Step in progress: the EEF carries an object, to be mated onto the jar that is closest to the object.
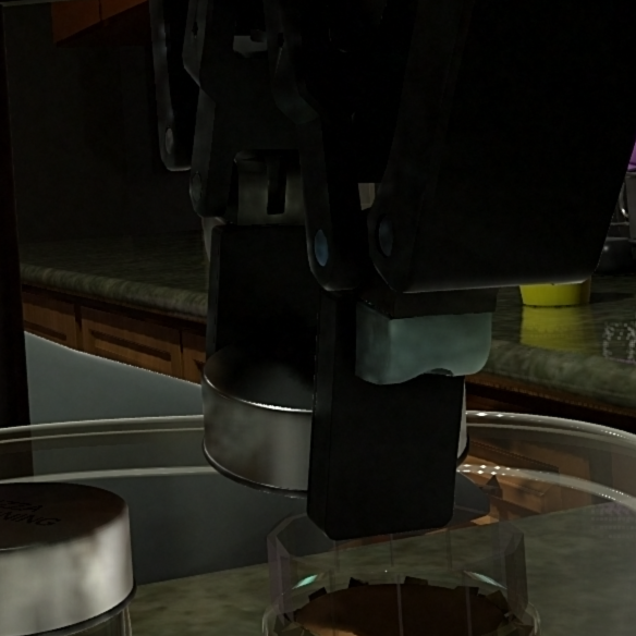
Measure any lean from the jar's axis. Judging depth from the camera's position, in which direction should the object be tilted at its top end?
Away from the camera's position

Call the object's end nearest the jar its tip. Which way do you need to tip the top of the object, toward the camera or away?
away

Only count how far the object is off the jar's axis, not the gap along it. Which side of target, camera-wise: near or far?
Far.

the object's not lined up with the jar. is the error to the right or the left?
to the left
